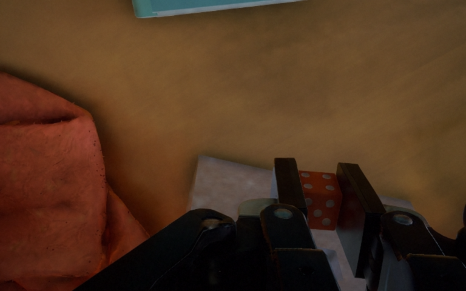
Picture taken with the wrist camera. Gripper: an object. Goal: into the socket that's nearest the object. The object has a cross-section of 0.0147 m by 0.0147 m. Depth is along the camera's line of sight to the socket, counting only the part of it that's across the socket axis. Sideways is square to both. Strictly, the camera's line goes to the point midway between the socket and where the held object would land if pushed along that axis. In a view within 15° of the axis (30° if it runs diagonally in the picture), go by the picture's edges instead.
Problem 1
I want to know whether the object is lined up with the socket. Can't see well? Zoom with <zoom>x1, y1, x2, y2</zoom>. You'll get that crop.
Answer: <zoom>210, 121, 380, 291</zoom>
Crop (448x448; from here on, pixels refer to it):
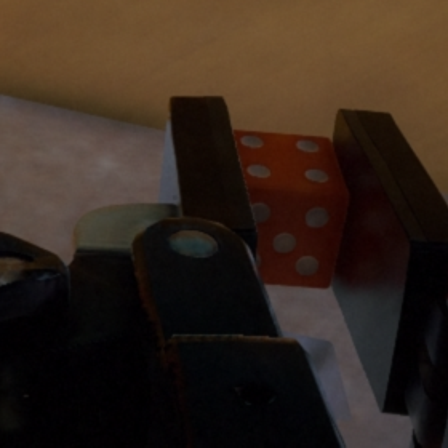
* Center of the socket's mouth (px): (286, 369)
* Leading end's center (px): (266, 254)
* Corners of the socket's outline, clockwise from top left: (224, 319), (332, 341), (353, 422), (235, 399)
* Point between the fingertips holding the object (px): (271, 172)
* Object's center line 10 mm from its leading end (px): (278, 190)
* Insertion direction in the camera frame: [-0.24, 0.85, 0.46]
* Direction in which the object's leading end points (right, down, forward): [-0.08, 0.89, 0.45]
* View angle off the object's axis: 56°
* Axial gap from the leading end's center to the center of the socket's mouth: 16.7 mm
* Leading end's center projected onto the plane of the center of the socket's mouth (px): (228, 349)

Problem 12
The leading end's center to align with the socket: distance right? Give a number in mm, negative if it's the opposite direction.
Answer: 8.2

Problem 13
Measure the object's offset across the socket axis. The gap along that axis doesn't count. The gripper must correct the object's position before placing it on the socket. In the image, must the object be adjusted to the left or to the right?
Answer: To the right

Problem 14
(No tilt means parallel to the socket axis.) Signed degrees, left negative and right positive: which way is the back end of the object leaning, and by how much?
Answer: -9°

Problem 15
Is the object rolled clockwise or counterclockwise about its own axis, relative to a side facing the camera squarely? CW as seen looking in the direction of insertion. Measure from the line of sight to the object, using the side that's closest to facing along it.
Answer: Counterclockwise
